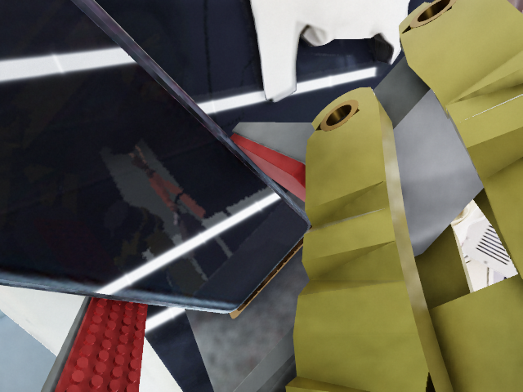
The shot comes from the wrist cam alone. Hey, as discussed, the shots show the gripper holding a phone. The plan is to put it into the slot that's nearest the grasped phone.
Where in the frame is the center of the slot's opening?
[275, 261]

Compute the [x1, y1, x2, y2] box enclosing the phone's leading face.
[229, 218, 311, 310]

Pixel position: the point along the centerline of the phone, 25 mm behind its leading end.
[249, 254]

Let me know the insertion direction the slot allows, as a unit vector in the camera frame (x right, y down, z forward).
[0.53, 0.52, 0.67]

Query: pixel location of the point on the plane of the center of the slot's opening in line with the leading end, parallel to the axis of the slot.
[273, 265]

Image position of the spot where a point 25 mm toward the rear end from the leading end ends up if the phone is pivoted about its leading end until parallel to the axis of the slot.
[247, 248]

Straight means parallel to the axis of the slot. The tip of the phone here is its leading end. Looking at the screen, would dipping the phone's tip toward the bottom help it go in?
Yes

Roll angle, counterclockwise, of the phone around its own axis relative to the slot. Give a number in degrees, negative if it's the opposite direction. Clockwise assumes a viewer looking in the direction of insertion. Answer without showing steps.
-1

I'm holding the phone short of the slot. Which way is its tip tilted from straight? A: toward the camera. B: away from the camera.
B

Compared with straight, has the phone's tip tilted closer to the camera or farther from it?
Farther from the camera.

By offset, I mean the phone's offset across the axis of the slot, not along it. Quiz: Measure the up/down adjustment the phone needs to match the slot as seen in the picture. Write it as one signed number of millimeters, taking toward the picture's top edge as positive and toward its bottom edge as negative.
+3.4 mm

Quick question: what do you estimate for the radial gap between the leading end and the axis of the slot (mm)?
3.4

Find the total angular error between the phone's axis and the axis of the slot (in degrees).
8
